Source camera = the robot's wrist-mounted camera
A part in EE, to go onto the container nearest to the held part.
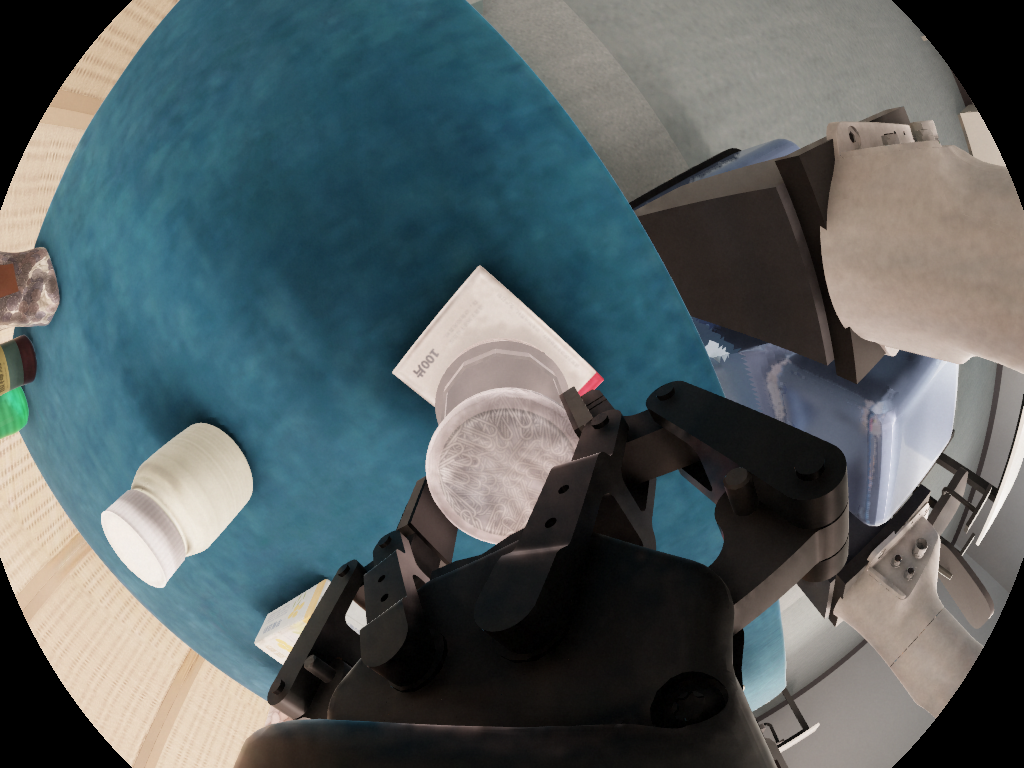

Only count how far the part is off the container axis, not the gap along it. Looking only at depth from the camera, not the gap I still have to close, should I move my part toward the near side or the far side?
Toward the near side.
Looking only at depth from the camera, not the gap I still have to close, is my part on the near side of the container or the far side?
It's on the far side.
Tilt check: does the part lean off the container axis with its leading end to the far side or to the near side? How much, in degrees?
9 deg to the far side
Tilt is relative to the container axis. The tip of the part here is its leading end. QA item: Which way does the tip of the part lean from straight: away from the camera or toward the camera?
The tip leans 9° away from the camera.
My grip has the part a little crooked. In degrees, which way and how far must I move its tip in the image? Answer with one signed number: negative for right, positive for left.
6°
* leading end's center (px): (510, 466)
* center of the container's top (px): (504, 415)
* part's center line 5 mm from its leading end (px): (509, 471)
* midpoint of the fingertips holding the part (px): (506, 456)
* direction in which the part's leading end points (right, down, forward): [0.05, -0.18, 0.98]
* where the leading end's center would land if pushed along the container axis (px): (506, 438)
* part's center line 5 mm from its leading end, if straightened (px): (510, 473)
